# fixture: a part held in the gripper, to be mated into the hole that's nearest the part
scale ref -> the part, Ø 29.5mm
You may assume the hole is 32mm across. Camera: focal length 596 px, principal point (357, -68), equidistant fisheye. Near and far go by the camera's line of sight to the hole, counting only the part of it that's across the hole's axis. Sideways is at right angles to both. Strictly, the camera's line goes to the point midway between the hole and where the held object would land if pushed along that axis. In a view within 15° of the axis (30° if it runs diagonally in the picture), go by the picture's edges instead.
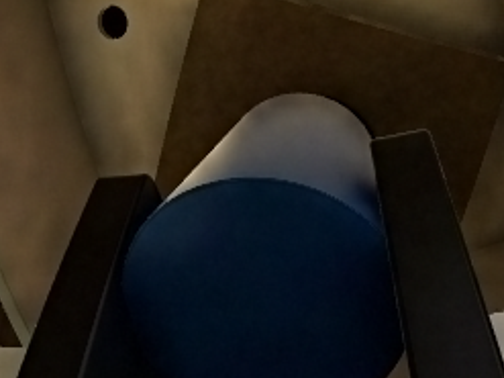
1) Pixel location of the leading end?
(300, 166)
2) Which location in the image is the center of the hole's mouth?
(311, 159)
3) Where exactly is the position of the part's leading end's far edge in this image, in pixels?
(273, 230)
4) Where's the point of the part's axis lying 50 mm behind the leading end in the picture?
(272, 276)
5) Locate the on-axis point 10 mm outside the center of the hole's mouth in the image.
(305, 172)
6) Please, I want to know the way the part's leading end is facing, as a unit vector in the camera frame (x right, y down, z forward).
[-0.03, 0.13, 0.99]
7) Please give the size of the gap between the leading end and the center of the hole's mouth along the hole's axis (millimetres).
25.0 mm
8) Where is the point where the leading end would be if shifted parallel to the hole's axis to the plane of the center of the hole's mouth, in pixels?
(315, 134)
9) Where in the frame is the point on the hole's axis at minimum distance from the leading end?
(296, 196)
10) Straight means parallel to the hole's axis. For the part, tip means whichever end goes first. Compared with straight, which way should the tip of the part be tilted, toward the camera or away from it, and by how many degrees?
Toward the camera, 4°
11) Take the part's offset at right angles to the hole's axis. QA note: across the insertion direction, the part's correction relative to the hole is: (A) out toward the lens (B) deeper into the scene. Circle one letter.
B
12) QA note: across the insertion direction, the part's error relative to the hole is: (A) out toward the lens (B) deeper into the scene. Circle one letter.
A
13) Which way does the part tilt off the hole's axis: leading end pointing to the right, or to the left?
Left
